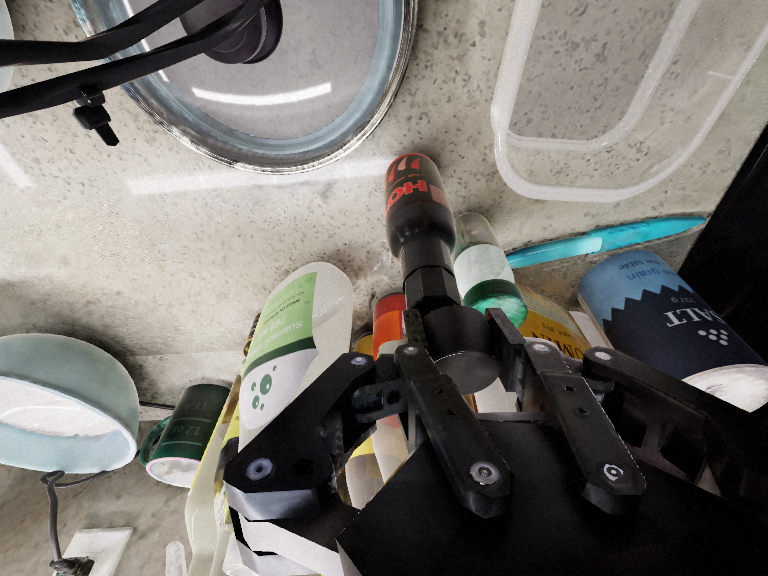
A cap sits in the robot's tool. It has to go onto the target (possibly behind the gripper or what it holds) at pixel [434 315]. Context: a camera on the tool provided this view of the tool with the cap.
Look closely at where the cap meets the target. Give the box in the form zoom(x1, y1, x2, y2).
zoom(390, 270, 560, 440)
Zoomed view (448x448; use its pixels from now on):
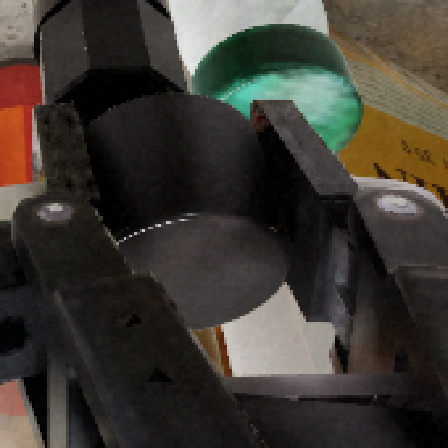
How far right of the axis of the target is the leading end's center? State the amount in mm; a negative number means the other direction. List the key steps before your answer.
Leading end at [160, 159], target at [116, 118]
Gap along the axis ≈ 13.1 mm
Pushed straight on, it lands at [150, 108]
Its miss has a component of 35.7 px right
Scale that way ≈ 5.28 px/mm
Offset = 35.7 / 5.28 = 6.8 mm
Final answer: 6.8
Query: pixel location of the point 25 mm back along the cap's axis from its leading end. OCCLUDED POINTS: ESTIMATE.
[186, 276]
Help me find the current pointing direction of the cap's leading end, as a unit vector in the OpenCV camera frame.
[-0.02, -0.66, 0.76]
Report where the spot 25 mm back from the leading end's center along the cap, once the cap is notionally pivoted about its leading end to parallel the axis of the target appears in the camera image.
[184, 277]
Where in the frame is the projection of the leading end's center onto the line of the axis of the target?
[124, 170]
